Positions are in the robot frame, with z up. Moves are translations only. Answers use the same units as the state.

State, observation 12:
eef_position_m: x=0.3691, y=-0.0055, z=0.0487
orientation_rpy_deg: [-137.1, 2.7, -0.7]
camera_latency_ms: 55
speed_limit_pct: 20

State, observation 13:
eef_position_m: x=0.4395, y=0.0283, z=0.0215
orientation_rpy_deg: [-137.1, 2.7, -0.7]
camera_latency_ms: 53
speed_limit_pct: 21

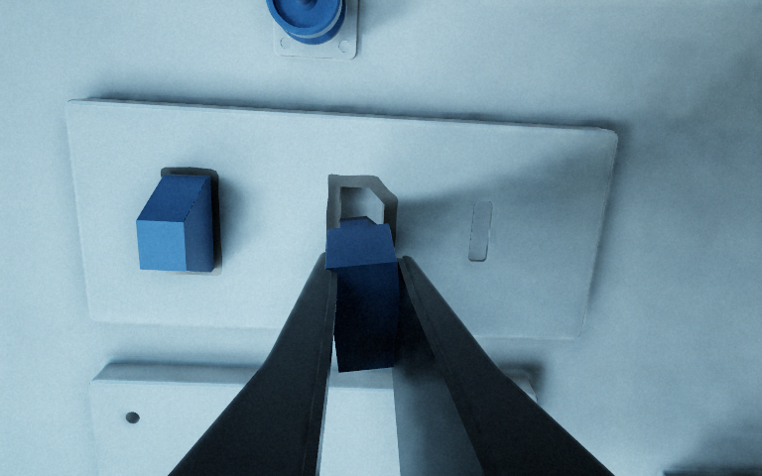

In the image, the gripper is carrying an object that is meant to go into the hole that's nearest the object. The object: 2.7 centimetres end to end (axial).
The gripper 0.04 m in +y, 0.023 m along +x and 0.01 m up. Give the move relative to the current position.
x=0.0230, y=0.0400, z=0.0100
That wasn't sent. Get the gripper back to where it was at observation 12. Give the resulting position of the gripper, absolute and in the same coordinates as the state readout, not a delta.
x=0.3691, y=-0.0055, z=0.0487
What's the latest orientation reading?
[-137.1, 2.7, -0.7]
